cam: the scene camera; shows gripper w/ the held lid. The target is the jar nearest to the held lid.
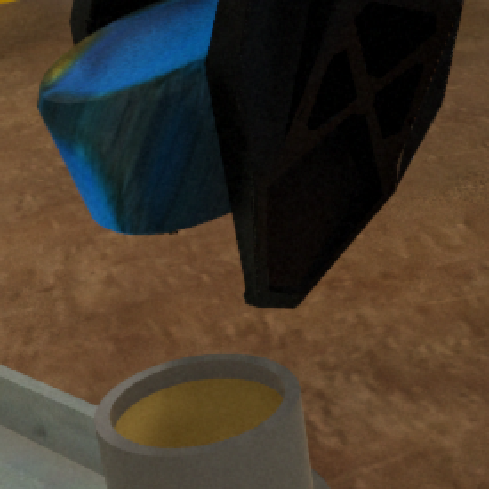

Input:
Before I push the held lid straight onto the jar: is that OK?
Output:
No. Swing the held lid's tail end 15° to the right and 8° further from the camera, pivoting on its leading end. Move the held lid 6 mm to the left and 9 mm nearer to the camera. Then push it straight on.
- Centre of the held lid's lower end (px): (208, 164)
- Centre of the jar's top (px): (197, 400)
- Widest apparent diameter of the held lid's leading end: 254 px
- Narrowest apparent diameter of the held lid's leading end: 102 px
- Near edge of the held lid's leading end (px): (224, 218)
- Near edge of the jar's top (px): (203, 454)
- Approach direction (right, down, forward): [0.13, 0.96, 0.26]
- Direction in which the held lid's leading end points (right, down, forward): [0.36, 0.85, 0.39]
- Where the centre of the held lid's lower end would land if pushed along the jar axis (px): (238, 364)
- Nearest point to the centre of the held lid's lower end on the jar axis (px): (163, 191)
